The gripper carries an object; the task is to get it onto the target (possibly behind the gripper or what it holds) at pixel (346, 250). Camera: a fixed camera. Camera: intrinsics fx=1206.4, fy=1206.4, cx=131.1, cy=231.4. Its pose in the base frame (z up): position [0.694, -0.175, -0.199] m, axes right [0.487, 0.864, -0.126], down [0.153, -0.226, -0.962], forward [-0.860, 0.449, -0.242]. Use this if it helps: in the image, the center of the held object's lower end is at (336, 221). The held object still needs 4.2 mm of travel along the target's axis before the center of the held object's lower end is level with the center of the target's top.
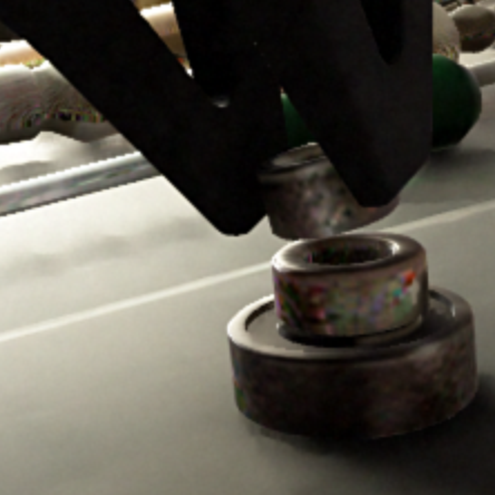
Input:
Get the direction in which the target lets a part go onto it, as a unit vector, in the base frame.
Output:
[0.00, 0.00, -1.00]
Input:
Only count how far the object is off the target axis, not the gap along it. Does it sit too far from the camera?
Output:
No.
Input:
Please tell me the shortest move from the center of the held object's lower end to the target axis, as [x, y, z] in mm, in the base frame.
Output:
[-0.8, 1.8, 0.0]
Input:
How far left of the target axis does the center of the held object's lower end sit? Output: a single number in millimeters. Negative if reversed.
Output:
1
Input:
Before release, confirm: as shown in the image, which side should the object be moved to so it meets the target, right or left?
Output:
Right
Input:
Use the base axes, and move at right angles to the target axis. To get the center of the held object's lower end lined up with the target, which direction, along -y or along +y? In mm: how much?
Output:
+y, 2 mm
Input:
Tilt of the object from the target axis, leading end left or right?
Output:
right
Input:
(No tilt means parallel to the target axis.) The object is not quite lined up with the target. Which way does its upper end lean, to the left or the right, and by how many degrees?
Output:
To the left, 9°
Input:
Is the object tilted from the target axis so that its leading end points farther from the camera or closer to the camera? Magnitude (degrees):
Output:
closer, 2°
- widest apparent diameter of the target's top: 156 px
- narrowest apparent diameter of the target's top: 42 px
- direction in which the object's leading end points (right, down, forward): [0.28, 0.95, 0.17]
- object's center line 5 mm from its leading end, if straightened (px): (333, 181)
